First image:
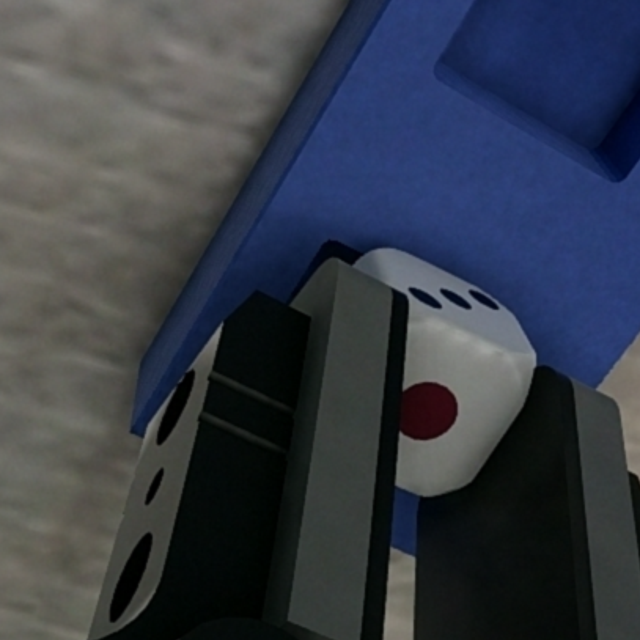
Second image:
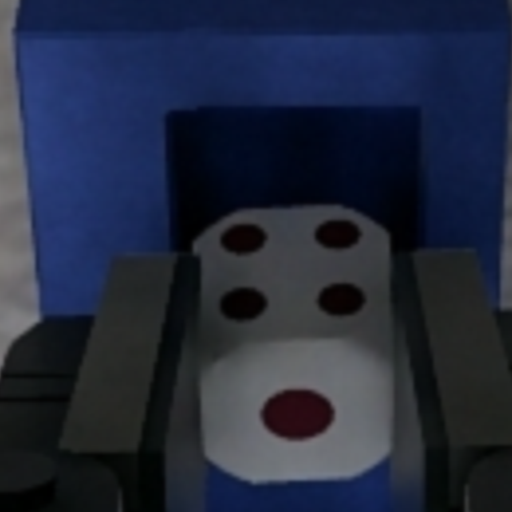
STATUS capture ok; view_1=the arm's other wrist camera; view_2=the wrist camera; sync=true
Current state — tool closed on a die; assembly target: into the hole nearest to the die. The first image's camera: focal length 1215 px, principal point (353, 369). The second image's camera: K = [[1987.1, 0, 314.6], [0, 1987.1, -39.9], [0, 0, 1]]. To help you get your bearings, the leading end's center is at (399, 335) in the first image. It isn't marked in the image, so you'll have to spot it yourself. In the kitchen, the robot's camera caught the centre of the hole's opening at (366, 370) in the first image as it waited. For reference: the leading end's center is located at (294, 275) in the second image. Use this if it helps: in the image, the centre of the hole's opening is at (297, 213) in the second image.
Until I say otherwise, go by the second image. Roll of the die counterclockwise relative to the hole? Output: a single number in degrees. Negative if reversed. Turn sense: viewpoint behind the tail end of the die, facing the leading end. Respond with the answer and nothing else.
2

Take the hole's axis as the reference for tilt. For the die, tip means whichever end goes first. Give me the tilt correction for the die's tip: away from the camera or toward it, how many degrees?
Away from the camera, 3°

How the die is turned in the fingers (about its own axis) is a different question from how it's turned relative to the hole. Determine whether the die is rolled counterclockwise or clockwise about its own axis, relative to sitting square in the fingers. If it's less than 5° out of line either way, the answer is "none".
none

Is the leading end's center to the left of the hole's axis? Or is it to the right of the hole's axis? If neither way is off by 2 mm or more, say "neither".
neither

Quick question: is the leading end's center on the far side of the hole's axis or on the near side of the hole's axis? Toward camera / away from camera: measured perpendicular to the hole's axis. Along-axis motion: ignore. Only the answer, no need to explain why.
Far side
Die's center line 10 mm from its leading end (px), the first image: (415, 380)
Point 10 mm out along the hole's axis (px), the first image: (375, 423)
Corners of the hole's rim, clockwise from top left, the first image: (327, 235), (514, 332), (400, 490), (219, 408)
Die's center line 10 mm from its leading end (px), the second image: (296, 359)
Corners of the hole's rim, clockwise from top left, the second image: (162, 108), (429, 104), (424, 312), (174, 316)
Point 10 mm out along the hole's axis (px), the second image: (299, 289)
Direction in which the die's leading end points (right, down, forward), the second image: [-0.03, -0.55, 0.83]
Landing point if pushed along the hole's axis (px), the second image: (294, 266)
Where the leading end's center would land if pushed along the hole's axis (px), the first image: (398, 329)
